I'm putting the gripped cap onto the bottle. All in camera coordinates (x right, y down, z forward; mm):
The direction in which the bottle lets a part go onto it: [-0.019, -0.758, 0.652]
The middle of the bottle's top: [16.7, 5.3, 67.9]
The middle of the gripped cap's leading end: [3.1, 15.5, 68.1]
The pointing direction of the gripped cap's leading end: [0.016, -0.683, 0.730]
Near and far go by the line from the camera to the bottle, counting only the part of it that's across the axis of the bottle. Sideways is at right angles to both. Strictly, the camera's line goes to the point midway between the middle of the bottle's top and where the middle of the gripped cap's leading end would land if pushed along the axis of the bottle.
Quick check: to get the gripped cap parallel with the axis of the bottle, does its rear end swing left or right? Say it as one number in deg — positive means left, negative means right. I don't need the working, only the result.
-0.9
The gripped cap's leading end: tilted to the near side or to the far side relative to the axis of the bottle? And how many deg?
Far side, 6.4 degrees
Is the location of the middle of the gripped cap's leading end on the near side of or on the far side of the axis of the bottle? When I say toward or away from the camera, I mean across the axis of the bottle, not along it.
Far side
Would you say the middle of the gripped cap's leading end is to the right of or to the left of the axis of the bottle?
Left
